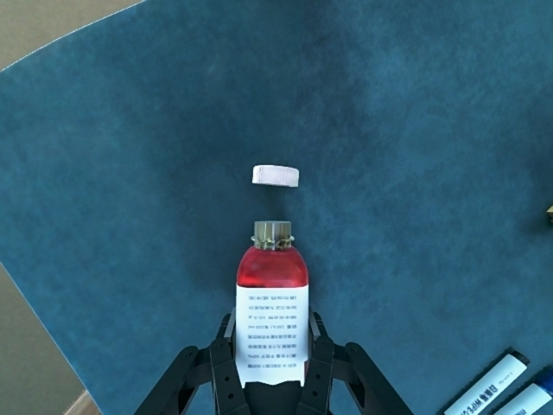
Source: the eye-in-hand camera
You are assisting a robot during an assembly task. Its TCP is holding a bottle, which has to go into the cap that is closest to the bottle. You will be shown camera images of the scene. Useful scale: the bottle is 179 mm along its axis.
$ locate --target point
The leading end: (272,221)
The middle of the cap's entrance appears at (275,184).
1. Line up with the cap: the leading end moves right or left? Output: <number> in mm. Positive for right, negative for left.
0
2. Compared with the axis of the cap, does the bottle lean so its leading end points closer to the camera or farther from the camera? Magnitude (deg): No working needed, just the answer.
farther, 7°
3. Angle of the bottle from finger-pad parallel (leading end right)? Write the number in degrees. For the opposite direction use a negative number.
0
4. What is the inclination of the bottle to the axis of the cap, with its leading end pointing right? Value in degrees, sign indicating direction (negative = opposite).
-4
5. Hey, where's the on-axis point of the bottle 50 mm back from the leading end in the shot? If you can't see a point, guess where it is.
(272,277)
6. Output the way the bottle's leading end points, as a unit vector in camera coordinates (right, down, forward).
[0.01, -1.00, 0.02]
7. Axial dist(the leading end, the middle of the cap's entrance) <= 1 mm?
no
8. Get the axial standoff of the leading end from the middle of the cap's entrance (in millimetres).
34 mm
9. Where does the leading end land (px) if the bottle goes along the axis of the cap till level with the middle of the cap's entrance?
(275,184)
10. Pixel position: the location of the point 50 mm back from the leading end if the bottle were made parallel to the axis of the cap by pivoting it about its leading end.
(268,274)
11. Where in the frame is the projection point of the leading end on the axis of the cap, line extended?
(272,222)
